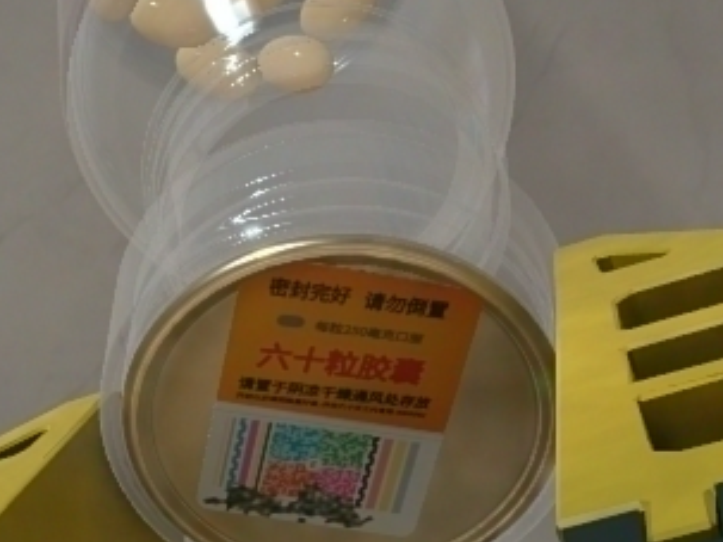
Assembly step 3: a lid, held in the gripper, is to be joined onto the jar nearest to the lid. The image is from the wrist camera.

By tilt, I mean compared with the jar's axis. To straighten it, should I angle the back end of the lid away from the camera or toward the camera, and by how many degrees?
Toward the camera, 2.1 degrees
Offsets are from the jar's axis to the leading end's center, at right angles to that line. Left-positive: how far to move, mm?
-2.0 mm
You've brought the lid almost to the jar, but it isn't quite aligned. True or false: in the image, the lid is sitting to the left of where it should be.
True
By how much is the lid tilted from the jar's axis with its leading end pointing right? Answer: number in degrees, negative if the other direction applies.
9.1
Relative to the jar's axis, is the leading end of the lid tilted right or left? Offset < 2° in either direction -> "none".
right
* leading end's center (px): (342, 318)
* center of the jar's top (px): (338, 231)
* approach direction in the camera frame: [-0.16, -0.50, 0.85]
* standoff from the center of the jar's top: 15.5 mm
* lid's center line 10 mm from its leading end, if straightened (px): (361, 380)
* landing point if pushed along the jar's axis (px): (317, 234)
